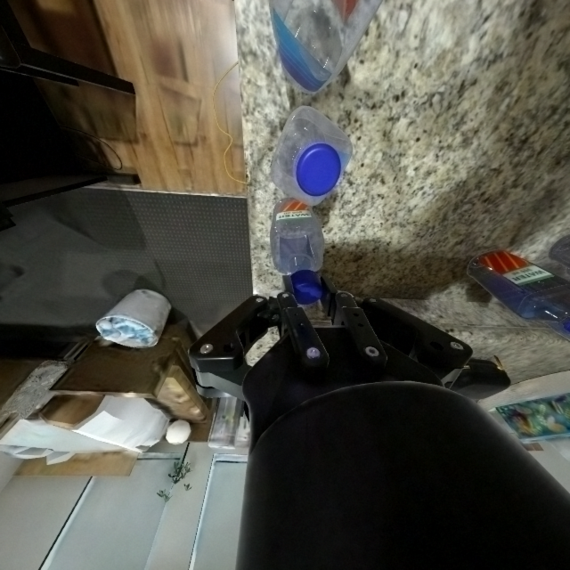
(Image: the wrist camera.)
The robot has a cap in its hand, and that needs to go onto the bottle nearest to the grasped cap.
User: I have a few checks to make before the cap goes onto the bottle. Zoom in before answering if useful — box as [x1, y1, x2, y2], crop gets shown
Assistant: [240, 230, 340, 330]
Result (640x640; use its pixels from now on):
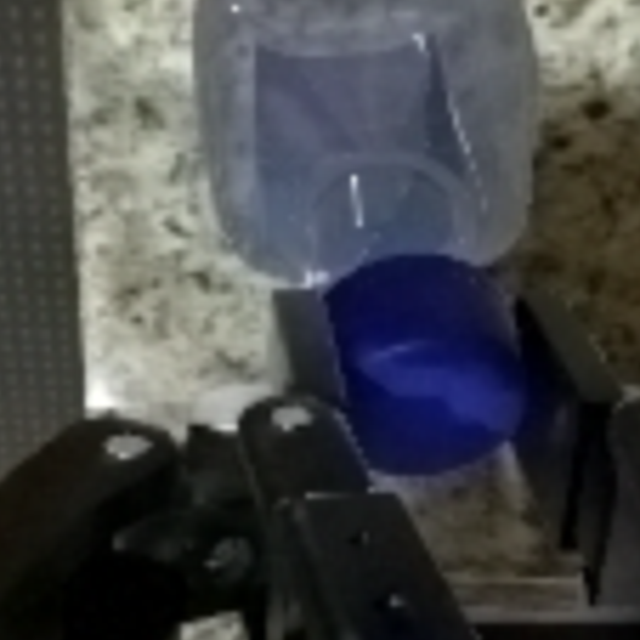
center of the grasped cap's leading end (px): (409, 330)
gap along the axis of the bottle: 0.0118 m
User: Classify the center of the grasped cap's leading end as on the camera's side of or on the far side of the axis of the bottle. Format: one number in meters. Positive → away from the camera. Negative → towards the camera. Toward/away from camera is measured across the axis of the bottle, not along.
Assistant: 0.0000
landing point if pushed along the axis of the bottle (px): (402, 283)
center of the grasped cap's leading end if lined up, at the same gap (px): (395, 332)
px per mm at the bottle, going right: 6.3
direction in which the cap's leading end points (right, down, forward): [-0.04, -0.69, 0.72]
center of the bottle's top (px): (389, 285)
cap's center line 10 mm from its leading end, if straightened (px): (415, 373)
